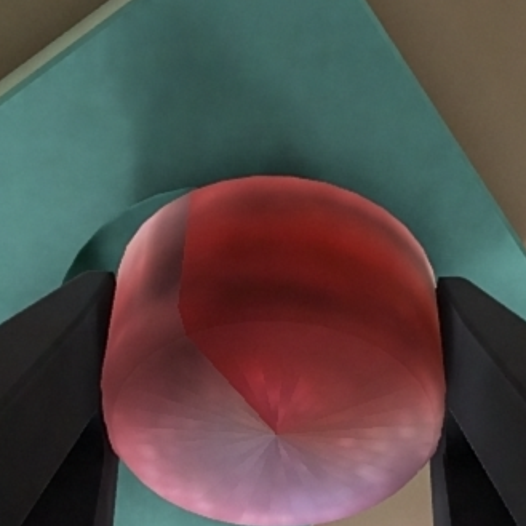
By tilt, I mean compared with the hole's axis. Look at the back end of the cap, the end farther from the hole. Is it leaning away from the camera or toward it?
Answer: Away
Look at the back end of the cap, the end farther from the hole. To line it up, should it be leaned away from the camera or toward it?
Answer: Toward it
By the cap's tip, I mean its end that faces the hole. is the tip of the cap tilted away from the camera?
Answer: no
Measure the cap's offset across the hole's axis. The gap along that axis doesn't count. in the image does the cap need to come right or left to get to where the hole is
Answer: left
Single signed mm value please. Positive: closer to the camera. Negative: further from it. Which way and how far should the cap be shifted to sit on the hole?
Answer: -4.9
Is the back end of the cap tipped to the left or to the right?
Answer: left
